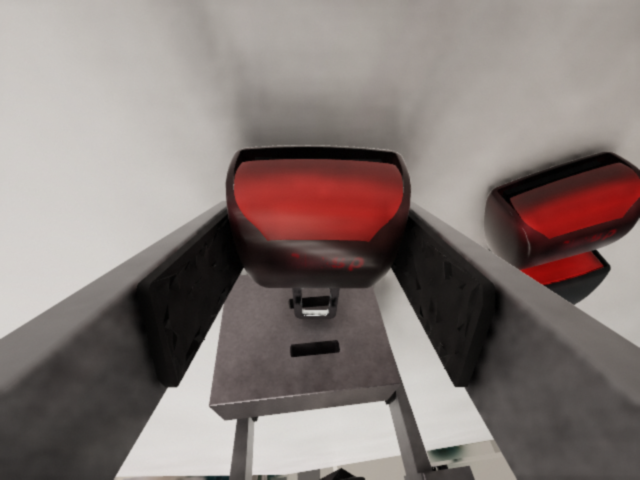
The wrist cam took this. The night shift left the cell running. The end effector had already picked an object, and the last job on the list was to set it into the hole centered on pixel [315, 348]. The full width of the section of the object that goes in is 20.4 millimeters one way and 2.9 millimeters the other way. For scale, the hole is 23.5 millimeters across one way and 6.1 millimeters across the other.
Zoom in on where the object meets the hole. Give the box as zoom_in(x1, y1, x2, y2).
zoom_in(210, 210, 400, 400)
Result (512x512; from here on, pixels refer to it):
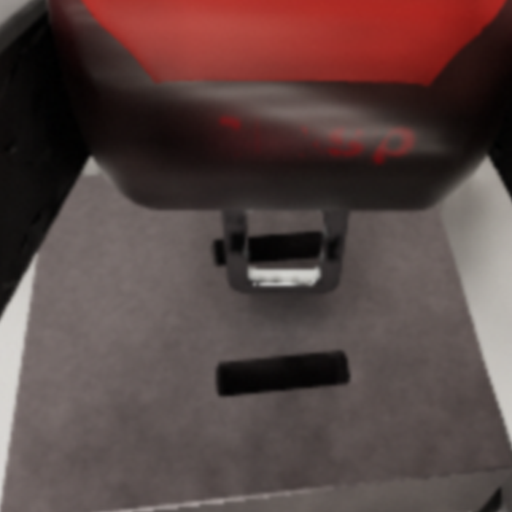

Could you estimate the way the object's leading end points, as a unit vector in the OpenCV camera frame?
[-0.03, 0.68, 0.73]

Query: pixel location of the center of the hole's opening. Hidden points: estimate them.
(283, 373)

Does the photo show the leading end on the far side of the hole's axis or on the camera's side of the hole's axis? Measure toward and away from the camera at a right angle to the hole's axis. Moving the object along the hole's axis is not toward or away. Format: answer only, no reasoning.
far side

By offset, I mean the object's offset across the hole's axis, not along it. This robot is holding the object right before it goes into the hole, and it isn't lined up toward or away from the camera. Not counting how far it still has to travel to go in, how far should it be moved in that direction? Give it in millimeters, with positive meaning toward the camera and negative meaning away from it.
+14.5 mm

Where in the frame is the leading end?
(283, 288)

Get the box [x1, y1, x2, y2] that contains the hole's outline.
[215, 349, 351, 397]

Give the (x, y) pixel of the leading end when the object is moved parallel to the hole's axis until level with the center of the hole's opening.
(283, 296)

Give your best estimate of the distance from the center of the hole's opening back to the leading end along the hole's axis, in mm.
3.2 mm

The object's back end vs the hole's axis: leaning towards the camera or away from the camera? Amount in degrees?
0°

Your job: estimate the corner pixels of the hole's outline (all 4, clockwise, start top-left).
(215, 362), (345, 349), (351, 383), (217, 397)

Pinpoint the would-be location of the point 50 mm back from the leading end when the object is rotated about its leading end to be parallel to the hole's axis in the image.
(291, 114)

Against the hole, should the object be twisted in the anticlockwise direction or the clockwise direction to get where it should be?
anticlockwise

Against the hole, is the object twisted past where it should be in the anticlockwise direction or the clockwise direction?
clockwise
